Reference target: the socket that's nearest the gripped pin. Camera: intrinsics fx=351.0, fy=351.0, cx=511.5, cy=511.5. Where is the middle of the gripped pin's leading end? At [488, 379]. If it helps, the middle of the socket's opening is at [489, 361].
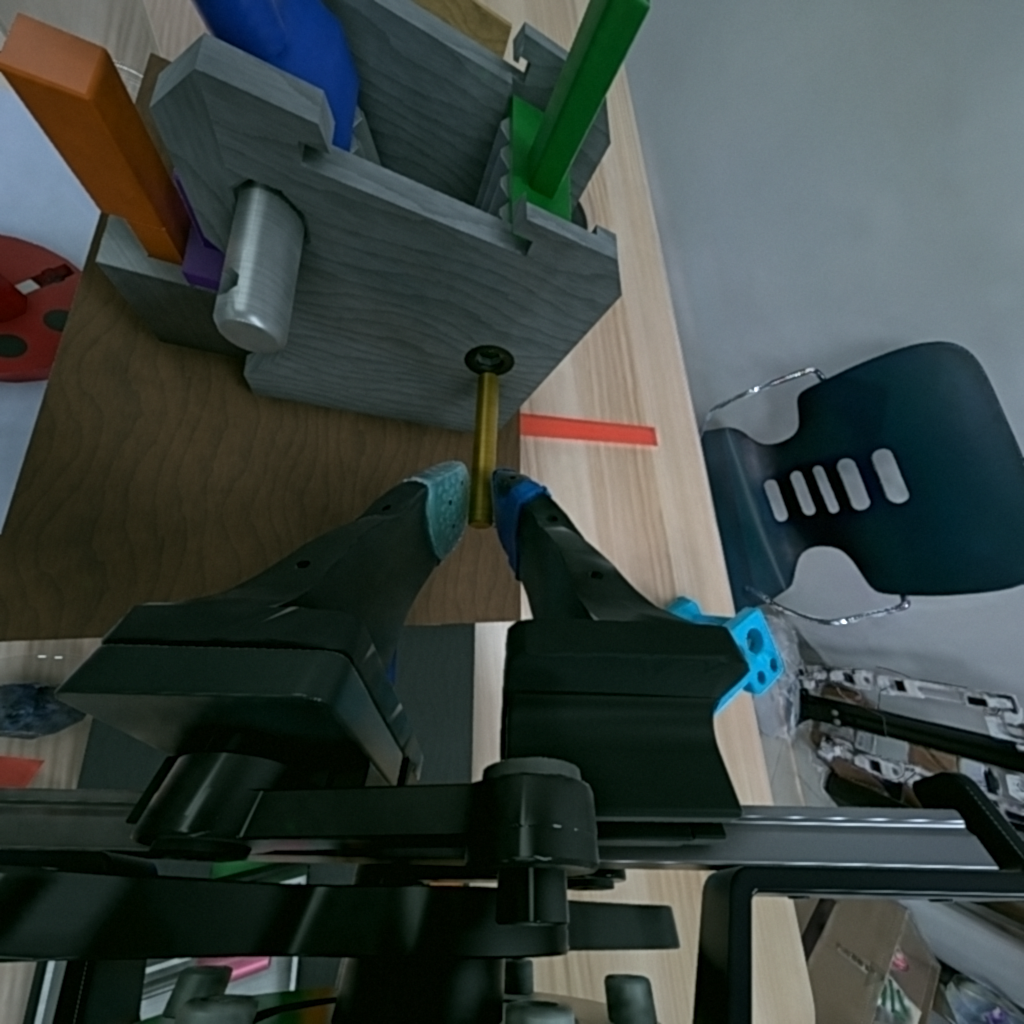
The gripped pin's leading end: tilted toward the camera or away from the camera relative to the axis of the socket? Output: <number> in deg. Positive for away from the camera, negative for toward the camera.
10
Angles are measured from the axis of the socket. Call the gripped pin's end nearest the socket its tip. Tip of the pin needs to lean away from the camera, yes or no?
No
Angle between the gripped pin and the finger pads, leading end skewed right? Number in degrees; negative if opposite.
-1
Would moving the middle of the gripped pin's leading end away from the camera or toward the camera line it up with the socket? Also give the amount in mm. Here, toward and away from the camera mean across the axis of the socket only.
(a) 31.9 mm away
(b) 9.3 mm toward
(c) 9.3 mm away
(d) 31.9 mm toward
b
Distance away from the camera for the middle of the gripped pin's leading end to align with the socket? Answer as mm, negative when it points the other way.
-9.3
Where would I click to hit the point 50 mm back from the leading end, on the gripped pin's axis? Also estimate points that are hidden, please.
[481, 498]
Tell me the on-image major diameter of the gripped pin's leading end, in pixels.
21 px
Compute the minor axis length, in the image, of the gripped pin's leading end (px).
15 px
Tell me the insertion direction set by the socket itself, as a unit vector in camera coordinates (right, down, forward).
[0.02, -0.98, 0.21]
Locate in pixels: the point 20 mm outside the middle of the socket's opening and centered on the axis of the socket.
[487, 412]
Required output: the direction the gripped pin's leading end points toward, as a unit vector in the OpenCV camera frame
[0.02, -0.93, 0.37]
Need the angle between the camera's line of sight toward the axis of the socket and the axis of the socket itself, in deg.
55°
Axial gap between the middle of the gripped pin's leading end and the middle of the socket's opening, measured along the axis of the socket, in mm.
1.1 mm
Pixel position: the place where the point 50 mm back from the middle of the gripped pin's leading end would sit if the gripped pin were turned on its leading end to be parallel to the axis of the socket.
[483, 506]
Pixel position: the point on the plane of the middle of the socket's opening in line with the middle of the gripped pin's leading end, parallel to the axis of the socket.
[488, 376]
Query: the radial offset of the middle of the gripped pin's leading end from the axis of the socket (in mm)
9.3 mm
